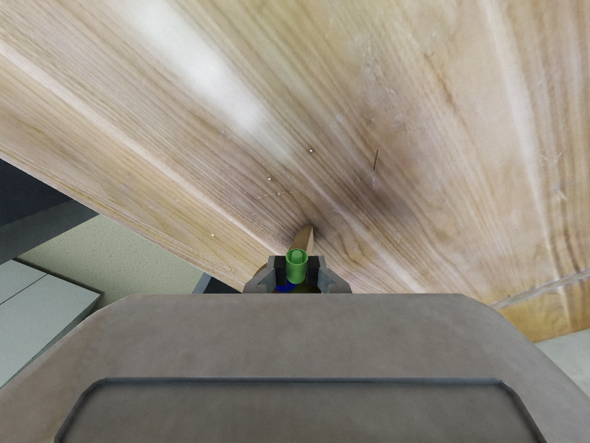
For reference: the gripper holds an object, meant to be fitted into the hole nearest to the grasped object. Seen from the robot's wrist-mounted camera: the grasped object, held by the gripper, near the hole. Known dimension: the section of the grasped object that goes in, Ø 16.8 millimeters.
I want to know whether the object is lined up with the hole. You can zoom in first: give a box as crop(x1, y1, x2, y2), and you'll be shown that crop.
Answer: crop(250, 220, 350, 320)
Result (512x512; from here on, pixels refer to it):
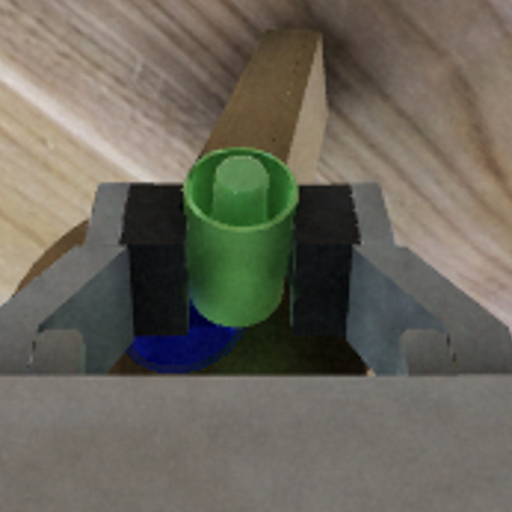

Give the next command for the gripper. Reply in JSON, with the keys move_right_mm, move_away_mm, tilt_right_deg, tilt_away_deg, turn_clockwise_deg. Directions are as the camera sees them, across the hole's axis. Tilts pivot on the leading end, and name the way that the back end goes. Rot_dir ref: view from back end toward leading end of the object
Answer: {"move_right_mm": -9.6, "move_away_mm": 2.3, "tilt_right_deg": -8, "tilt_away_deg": 5, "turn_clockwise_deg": 0}
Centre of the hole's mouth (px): x=182, y=314
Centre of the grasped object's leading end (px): x=235, y=287
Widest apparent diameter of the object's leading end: 95 px
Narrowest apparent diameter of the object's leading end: 79 px
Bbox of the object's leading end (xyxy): [188, 249, 283, 328]
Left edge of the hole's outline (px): x=124, y=328
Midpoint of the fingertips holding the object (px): x=239, y=210
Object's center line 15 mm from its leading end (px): x=238, y=226
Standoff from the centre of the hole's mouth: 6 mm
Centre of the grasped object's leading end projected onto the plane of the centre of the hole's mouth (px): x=240, y=312
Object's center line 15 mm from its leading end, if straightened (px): x=223, y=222
